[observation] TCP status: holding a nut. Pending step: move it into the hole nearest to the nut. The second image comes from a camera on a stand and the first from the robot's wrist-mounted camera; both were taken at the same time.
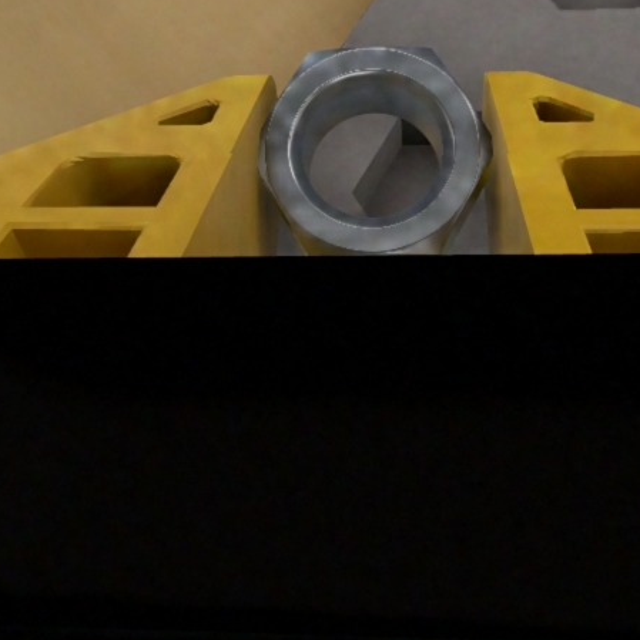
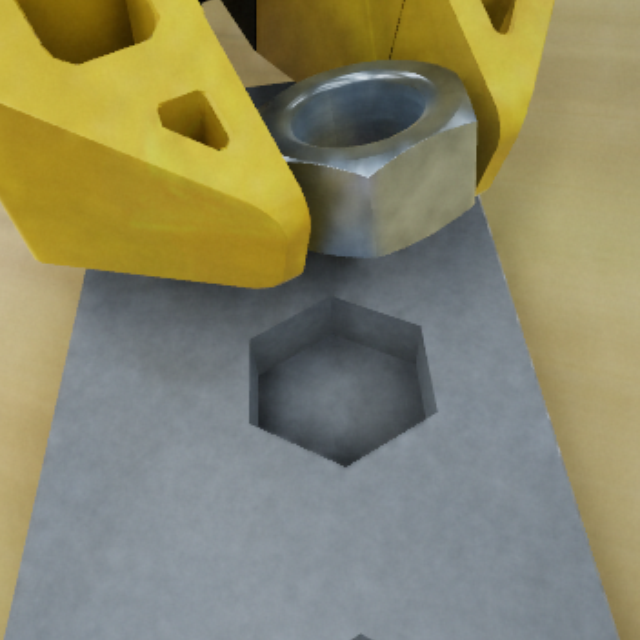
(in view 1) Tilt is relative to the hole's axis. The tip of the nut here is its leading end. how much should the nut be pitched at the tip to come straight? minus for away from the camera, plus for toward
+9.6°
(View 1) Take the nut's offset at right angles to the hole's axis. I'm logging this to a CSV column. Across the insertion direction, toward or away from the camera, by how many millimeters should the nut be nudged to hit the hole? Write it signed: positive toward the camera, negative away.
-7.9
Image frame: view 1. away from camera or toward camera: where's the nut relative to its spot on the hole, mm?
toward camera, 7.9 mm
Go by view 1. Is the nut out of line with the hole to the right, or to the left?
left
